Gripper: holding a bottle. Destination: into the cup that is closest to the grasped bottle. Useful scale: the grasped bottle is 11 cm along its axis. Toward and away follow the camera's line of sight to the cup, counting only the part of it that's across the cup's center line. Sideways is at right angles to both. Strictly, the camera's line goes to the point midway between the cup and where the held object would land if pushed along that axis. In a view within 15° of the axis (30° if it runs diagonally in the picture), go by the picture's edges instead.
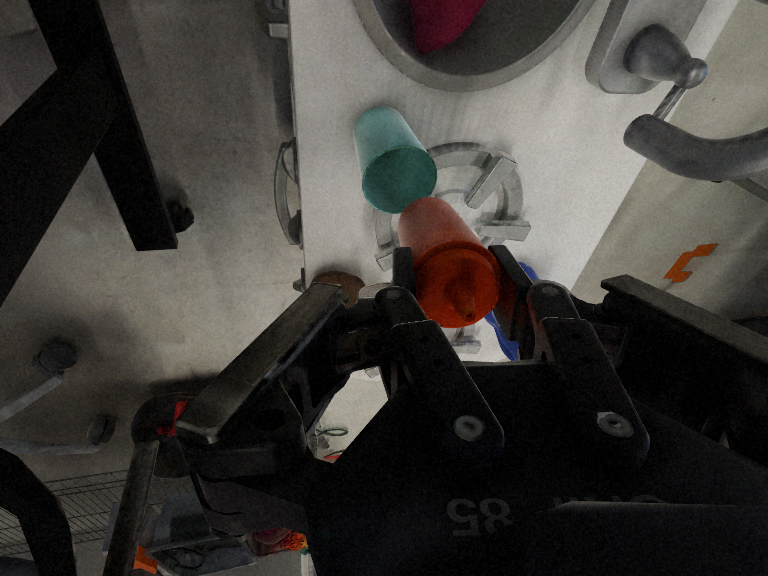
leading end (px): x=427, y=226
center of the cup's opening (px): x=400, y=182
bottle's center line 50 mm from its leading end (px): x=441, y=256
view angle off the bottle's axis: 16.7°
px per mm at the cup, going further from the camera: 1.4
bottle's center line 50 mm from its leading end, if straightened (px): x=456, y=291
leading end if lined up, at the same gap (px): x=417, y=222
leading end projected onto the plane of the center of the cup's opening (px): x=410, y=186
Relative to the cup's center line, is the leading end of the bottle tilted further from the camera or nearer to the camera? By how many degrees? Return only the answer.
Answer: further, 24.5°
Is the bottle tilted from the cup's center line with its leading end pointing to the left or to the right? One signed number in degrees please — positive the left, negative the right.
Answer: 0.0
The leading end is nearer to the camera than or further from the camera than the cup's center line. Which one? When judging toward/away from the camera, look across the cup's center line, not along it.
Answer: further
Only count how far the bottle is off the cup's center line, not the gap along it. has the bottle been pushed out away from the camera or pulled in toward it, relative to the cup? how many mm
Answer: pushed out away from the camera, 5.7 mm
